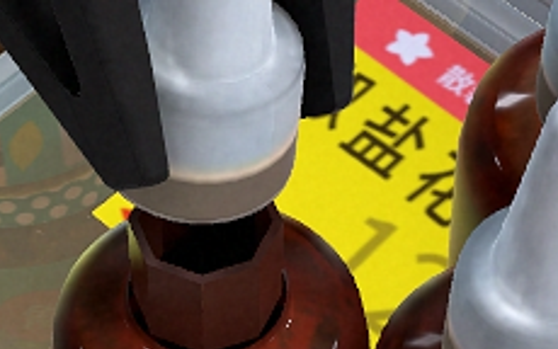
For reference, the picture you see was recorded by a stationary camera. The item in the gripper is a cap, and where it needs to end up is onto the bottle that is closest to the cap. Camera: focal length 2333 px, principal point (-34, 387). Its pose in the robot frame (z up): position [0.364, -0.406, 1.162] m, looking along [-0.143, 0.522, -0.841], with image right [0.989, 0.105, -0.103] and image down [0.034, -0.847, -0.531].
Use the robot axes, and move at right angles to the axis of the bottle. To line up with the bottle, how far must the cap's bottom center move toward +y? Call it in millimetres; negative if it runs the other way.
-3.4

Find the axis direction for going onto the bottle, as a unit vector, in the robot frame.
[0.00, 0.00, -1.00]

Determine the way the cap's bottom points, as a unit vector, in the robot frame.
[-0.08, -0.13, -0.99]

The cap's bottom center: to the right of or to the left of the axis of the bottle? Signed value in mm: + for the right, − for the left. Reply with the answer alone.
-0.9

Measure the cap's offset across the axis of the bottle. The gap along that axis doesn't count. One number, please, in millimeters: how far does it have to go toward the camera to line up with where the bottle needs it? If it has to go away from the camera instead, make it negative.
+3.4 mm

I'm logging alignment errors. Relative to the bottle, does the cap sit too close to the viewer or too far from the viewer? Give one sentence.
It sits too far from the viewer.

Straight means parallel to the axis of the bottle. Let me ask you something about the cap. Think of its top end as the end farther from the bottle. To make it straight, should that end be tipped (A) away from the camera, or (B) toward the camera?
B

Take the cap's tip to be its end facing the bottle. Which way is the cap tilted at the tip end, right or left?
Left

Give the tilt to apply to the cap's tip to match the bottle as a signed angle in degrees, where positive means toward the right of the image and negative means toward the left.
+5°

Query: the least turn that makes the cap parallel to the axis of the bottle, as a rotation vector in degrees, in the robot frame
[8, -5, 0]

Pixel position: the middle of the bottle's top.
(204, 219)

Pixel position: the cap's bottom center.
(195, 154)

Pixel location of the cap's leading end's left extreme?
(97, 152)

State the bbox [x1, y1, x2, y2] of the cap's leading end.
[97, 87, 293, 225]

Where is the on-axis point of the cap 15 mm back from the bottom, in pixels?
(203, 76)

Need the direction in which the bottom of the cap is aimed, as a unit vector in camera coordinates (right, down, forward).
[0.01, 0.63, 0.77]

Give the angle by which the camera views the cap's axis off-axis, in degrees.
45

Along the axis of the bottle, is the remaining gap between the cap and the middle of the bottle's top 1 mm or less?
no

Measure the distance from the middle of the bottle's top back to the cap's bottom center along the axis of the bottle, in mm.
11.0

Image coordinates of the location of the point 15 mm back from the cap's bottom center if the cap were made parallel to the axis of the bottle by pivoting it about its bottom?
(193, 87)

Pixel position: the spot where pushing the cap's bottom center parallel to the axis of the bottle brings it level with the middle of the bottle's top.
(197, 200)
